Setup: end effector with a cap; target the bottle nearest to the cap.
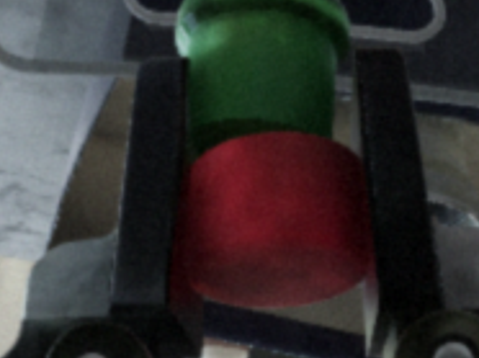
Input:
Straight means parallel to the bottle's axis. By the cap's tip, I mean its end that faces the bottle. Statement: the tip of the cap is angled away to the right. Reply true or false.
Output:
false
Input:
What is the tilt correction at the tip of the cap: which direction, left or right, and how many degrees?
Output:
Right, 5°
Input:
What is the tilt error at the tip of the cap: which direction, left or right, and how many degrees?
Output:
Left, 5°
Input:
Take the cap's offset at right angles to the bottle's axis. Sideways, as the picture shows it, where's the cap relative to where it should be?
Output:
Too far right
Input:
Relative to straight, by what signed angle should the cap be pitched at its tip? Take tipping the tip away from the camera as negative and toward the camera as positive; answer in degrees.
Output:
+6°
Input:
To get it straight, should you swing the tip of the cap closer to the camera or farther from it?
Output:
closer
